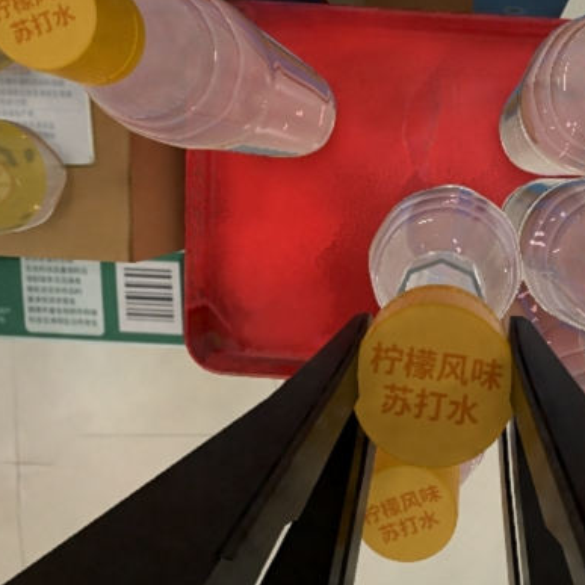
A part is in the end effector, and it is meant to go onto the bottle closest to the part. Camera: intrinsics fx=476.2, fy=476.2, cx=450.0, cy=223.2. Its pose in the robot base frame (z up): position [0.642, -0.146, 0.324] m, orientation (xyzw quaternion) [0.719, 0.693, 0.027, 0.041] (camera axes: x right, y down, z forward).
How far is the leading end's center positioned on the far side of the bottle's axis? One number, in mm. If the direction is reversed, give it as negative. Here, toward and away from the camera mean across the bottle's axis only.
3.5

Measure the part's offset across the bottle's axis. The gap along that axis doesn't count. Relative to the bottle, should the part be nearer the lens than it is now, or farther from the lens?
Nearer

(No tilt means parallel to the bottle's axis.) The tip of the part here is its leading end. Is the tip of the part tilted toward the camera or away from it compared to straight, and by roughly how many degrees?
Away from the camera, 4.8°

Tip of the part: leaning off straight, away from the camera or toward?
Away

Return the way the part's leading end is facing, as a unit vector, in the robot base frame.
[0.08, -0.02, -1.00]

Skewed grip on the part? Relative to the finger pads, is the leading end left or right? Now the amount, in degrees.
left, 0.9 deg

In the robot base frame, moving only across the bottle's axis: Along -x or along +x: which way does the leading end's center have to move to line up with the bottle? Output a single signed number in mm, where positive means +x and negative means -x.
-3.6

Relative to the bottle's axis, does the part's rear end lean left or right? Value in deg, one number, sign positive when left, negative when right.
-0.3

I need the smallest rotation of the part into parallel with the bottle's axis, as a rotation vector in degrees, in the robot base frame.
[1, 5, 0]

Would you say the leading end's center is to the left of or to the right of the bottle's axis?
right

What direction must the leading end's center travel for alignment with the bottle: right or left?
left

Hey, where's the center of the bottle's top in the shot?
[440, 304]

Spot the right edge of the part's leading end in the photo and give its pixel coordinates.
[508, 365]

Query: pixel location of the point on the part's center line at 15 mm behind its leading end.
[434, 379]

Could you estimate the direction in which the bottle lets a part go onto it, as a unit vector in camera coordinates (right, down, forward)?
[0.02, -0.10, 1.00]

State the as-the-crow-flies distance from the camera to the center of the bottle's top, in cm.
13.4 cm

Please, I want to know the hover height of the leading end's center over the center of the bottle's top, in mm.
29.0 mm

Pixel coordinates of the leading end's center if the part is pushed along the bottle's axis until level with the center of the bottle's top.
[441, 317]

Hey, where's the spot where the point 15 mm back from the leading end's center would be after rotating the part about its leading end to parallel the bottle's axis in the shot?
[433, 386]
